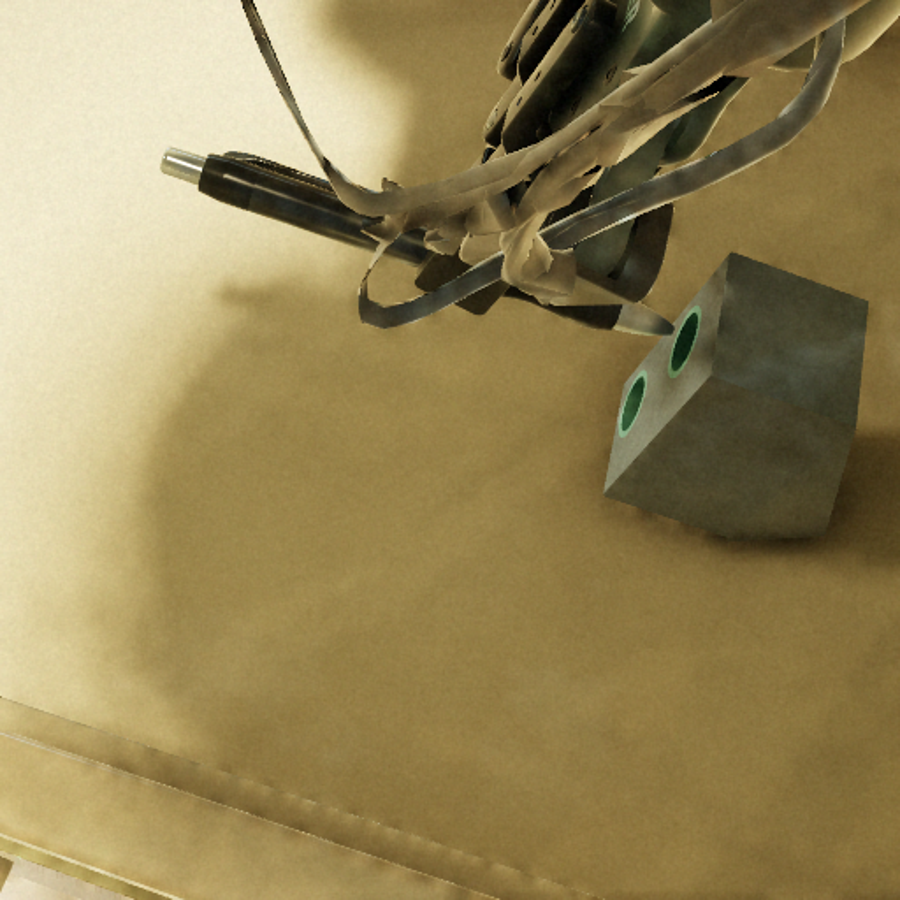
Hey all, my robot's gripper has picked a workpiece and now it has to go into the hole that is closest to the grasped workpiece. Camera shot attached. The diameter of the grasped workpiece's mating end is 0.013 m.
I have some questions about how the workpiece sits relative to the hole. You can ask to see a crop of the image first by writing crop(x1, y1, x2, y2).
crop(570, 260, 750, 440)
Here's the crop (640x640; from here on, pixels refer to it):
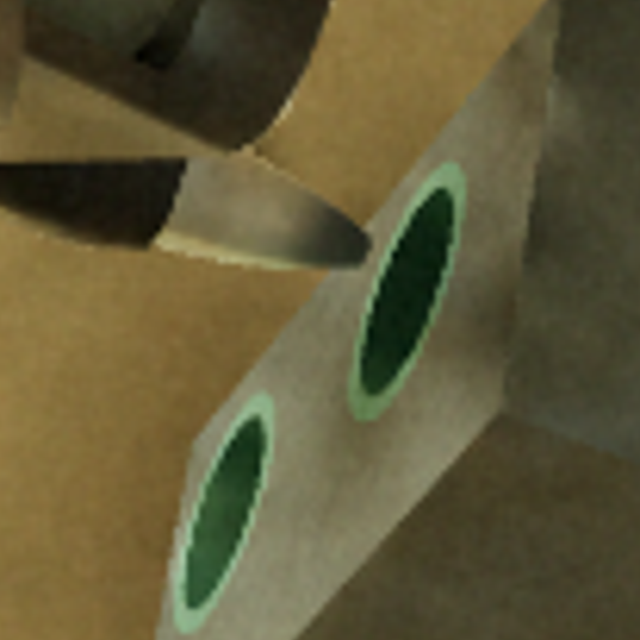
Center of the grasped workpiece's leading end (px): (368, 252)
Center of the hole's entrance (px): (406, 292)
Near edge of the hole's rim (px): (434, 302)
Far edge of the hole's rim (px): (380, 282)
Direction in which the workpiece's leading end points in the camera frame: [0.94, 0.30, 0.14]
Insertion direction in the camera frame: [0.94, 0.31, 0.14]
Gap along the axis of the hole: 5.8 mm
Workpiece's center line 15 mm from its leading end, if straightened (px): (189, 188)
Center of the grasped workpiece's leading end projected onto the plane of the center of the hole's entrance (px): (437, 277)
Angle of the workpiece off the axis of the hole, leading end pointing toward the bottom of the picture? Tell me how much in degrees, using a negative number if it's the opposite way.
-1
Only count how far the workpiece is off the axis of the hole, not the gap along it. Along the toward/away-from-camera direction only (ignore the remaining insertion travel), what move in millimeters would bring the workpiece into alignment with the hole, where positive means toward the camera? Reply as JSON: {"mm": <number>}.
{"mm": -7.2}
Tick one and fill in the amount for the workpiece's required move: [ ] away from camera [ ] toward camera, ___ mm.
Away from camera, 7.2 mm
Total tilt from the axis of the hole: 1°
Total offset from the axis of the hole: 7.4 mm
